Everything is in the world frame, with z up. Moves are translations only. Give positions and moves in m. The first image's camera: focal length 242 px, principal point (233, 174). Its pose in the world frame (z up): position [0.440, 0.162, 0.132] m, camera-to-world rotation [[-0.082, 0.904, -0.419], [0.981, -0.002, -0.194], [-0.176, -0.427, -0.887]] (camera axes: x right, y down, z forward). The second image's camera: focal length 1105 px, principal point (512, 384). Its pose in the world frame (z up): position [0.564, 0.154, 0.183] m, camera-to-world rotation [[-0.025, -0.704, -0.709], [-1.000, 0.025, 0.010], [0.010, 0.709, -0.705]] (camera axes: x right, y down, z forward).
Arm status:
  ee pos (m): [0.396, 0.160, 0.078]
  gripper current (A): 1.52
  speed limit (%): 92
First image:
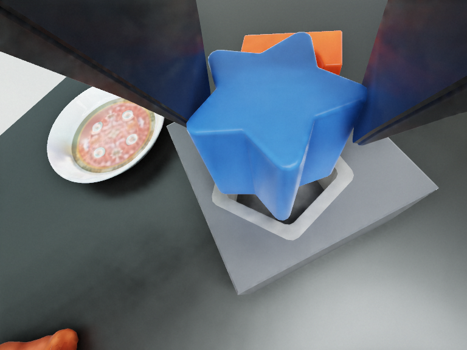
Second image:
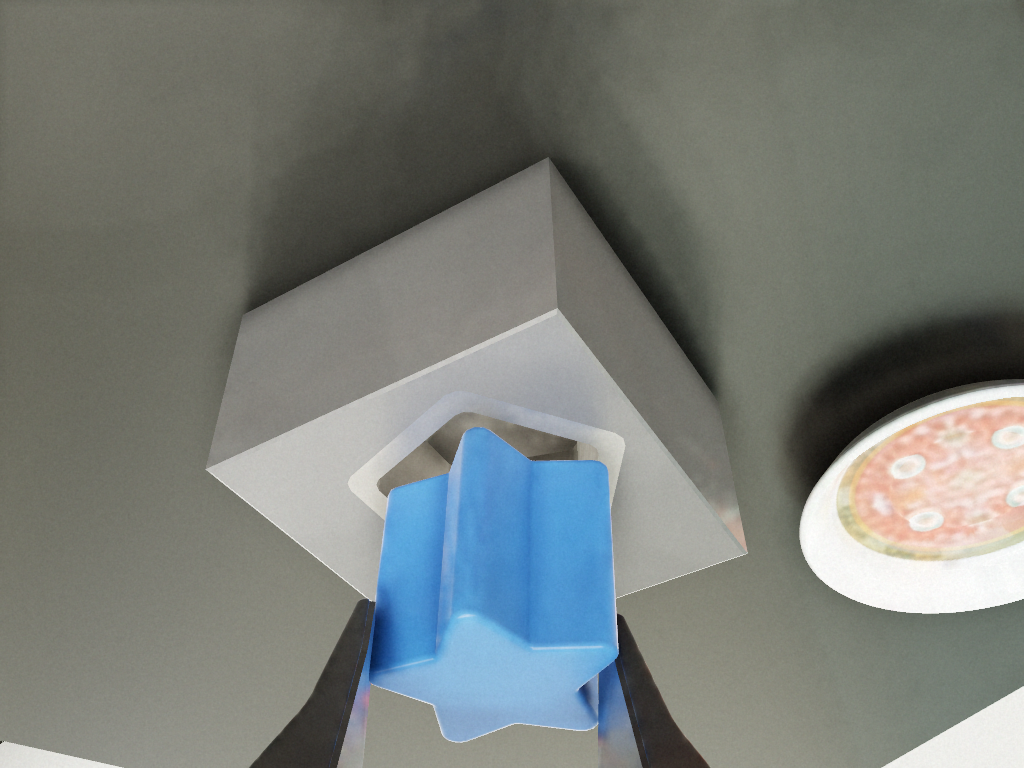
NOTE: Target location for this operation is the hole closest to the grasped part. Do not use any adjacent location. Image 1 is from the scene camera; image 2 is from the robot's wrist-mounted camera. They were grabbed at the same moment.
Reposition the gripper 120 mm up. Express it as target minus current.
[0.000, 0.000, 0.120]
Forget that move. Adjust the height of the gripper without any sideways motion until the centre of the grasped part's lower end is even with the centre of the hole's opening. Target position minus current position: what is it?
[0.000, 0.000, -0.003]
